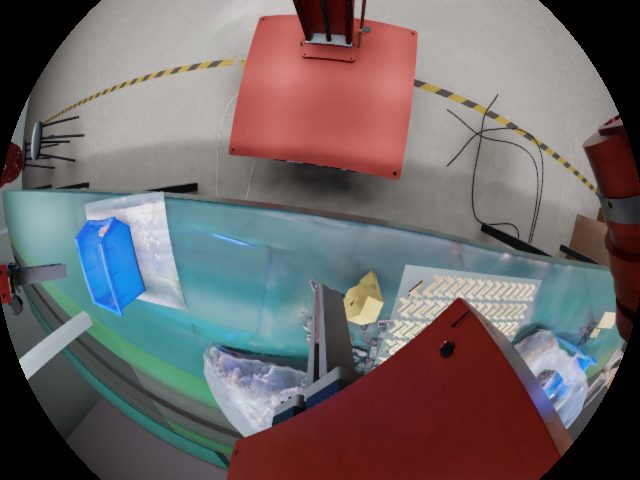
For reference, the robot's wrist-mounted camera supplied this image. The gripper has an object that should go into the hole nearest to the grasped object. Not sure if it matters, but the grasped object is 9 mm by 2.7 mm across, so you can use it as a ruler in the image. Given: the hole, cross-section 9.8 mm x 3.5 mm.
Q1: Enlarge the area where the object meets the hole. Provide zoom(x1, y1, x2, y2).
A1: zoom(310, 240, 410, 340)
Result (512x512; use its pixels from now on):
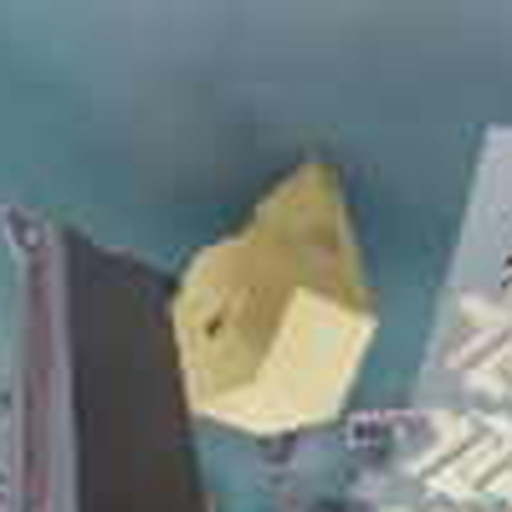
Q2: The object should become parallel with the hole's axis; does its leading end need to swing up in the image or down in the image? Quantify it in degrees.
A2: Can't tell exactly from this view: somewhere between 13.0 degrees up and 16.0 degrees down. A closer look or another angle would help.
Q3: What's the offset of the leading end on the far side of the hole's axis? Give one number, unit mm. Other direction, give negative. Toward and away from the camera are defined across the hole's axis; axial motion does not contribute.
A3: -1.8
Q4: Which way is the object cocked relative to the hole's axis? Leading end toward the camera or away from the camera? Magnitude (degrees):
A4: Can't tell exactly from this view: probably between 12.0 degrees toward and 17.0 degrees away. I'd look again from closer, or from another side.
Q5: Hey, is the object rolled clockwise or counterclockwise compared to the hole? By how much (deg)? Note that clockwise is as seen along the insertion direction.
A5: Unclear from this view: probably between 15.0 degrees clockwise and 23.0 degrees counterclockwise. I'd look again from closer, or from another side.
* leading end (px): (162, 302)
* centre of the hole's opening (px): (224, 315)
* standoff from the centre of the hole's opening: 14.3 mm
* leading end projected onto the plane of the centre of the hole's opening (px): (226, 328)
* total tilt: 0.9 degrees
